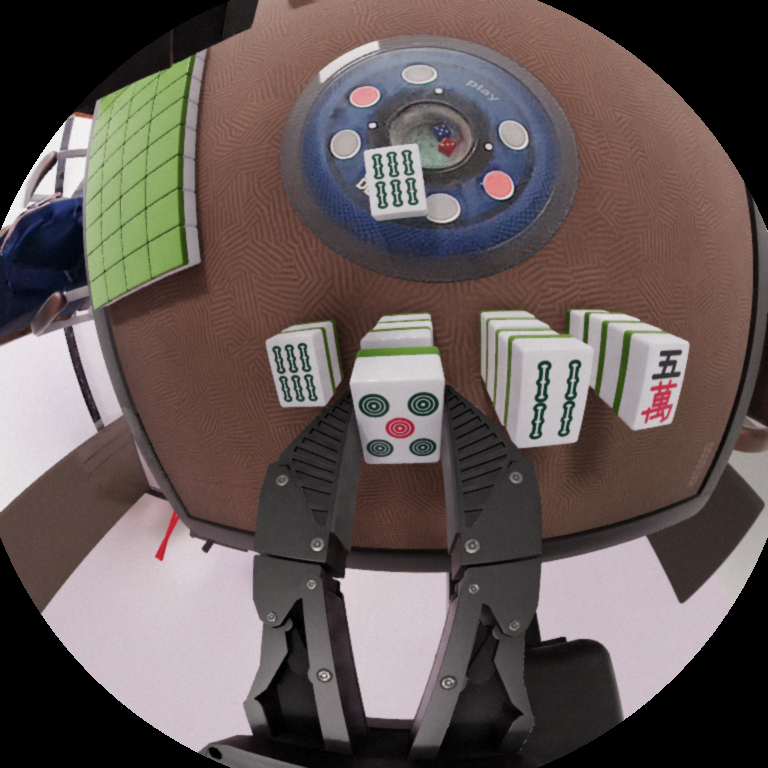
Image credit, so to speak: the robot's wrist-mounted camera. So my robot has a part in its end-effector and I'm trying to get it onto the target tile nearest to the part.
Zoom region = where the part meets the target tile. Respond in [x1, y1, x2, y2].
[330, 290, 510, 470]
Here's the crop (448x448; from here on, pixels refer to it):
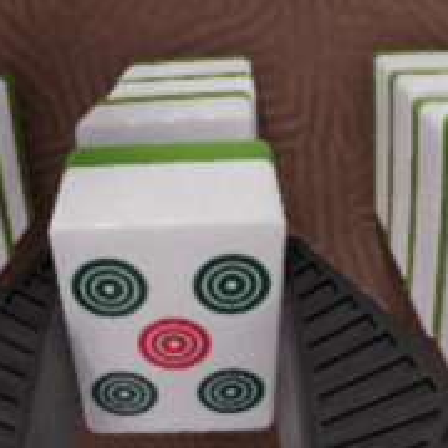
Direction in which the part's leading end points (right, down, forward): [0.06, -0.59, 0.81]
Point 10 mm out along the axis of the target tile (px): (166, 255)
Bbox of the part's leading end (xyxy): [67, 136, 270, 345]
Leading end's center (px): (175, 252)
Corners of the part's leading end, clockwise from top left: (67, 144), (270, 136), (263, 341), (99, 345)
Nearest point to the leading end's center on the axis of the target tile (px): (167, 253)
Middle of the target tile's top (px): (171, 235)
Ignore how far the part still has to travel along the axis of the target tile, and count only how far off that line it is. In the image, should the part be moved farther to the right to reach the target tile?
No
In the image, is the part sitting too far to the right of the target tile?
Yes
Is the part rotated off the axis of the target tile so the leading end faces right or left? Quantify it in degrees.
7° left
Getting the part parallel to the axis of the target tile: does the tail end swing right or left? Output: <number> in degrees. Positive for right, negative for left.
-7
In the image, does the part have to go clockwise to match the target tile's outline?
No.
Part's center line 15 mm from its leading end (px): (174, 304)
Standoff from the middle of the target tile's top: 9.0 mm
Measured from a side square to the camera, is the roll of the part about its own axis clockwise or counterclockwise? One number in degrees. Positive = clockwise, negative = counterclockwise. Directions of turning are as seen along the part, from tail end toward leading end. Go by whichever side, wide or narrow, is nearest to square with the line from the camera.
-4
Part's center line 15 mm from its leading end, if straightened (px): (168, 287)
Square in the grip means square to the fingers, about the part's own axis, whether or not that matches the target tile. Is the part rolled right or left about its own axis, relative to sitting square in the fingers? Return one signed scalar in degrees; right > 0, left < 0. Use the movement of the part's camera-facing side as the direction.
0
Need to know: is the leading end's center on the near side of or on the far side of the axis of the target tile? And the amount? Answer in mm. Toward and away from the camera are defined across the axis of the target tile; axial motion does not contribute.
0.5 mm to the near side
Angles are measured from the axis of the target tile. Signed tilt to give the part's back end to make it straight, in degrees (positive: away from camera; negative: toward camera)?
-12°
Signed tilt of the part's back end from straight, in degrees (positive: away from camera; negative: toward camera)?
+12°
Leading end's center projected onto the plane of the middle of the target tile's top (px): (179, 234)
